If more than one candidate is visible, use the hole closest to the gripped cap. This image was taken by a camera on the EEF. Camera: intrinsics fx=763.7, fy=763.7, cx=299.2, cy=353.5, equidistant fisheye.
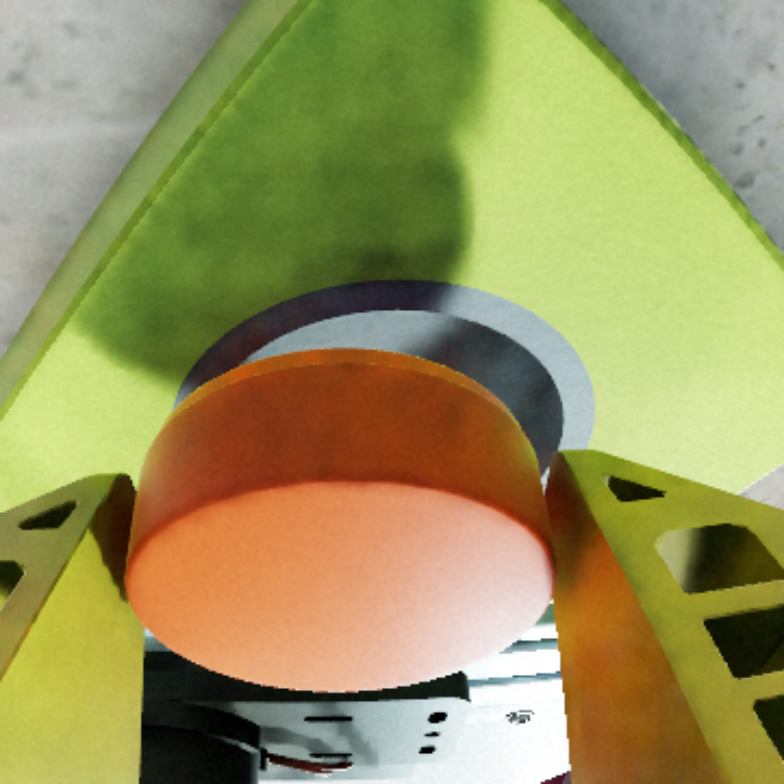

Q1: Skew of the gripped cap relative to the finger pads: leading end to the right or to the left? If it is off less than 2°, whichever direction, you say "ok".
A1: ok
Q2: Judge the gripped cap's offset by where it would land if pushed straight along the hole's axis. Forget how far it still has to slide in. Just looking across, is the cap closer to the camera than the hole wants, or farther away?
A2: closer
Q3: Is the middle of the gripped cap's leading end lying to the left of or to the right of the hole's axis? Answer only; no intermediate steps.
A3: left
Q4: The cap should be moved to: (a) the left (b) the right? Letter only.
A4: b
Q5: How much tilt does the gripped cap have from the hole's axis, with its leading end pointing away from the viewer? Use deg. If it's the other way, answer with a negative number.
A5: 1.1
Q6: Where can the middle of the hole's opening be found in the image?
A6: x=385, y=450
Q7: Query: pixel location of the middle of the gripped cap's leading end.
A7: x=339, y=489
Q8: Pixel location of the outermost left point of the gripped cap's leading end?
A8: x=154, y=495
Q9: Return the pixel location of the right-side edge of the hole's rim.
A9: x=561, y=437
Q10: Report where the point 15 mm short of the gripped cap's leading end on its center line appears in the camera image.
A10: x=341, y=588
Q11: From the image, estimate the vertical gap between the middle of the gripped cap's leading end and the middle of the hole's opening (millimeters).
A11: 9.7 mm
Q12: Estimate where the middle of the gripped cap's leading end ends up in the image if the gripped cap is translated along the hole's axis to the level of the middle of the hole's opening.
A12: x=337, y=433
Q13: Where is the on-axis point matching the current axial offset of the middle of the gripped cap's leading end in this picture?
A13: x=389, y=505
